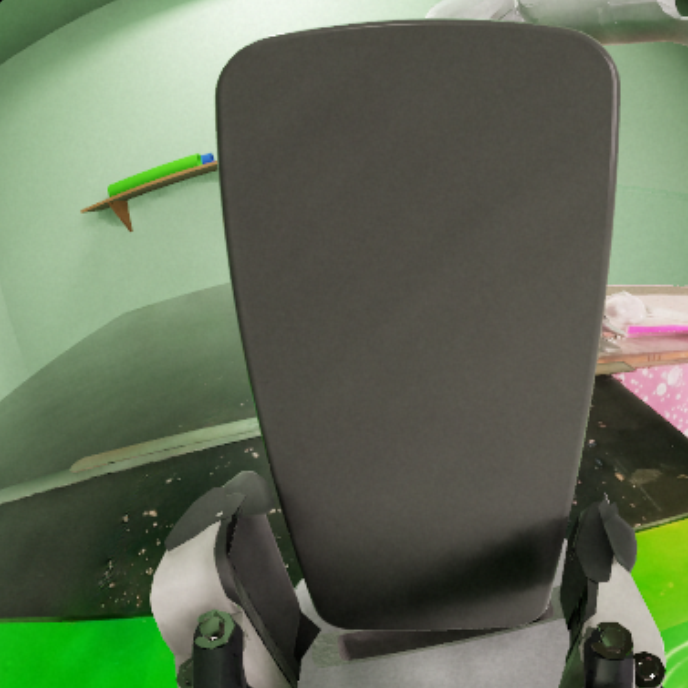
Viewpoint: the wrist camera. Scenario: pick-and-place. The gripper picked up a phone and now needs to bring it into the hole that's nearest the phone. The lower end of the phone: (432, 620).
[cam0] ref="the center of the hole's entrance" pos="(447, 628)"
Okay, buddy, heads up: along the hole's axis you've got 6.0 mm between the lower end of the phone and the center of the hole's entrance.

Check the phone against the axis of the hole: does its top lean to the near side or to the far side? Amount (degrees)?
near side, 0.7°
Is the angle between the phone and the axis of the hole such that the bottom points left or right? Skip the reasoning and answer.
left
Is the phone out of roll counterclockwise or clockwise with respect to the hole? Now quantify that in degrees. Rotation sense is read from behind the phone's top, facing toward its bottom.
clockwise, 9.9°
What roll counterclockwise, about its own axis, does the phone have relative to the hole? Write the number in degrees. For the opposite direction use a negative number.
-9.9
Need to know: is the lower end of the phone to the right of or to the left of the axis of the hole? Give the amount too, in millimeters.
left, 4.7 mm
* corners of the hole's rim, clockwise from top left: (337, 634), (546, 592), (557, 616), (339, 662)
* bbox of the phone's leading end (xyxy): [339, 606, 527, 632]
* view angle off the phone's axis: 35.4°
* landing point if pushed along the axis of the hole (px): (434, 630)
